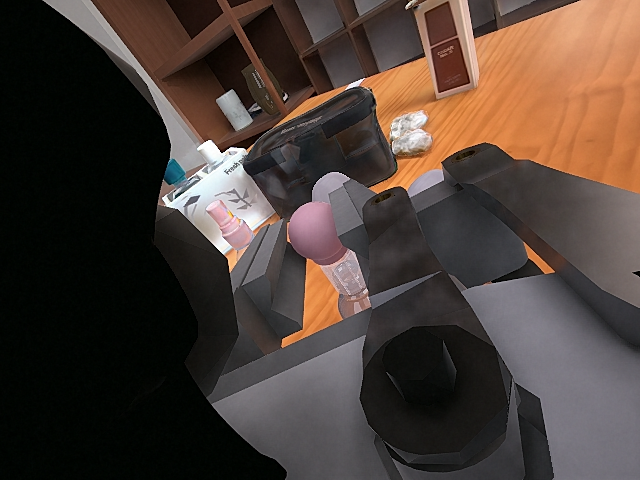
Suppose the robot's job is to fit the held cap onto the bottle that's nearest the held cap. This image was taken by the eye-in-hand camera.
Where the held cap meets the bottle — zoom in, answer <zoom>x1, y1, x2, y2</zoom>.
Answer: <zoom>270, 180, 390, 300</zoom>
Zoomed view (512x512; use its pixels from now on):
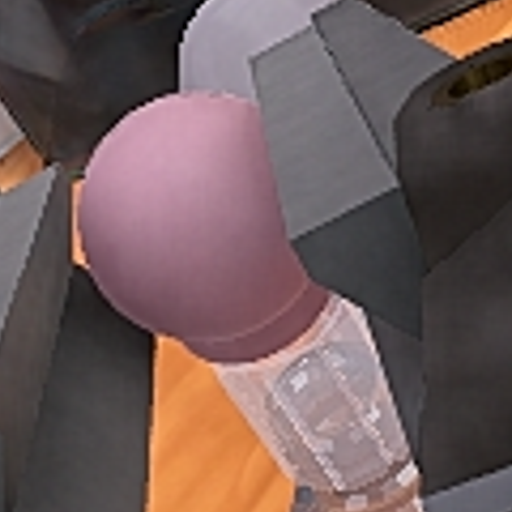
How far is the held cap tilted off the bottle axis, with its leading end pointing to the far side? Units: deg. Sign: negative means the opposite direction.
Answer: 10
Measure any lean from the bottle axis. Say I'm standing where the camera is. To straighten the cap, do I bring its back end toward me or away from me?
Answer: Away
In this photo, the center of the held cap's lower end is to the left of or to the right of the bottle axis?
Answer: Left
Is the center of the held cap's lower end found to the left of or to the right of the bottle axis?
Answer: Left
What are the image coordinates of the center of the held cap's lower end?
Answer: [253, 291]
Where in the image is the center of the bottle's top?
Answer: [275, 313]
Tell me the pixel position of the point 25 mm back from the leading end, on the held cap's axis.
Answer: [147, 138]
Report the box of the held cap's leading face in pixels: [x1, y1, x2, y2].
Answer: [174, 221, 336, 366]
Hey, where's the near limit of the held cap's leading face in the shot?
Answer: [289, 347]
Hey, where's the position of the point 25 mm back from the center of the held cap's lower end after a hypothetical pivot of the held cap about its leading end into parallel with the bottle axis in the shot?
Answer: [140, 115]
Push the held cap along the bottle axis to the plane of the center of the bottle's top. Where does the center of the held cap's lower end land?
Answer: [269, 316]
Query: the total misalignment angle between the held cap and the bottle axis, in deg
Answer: 10°
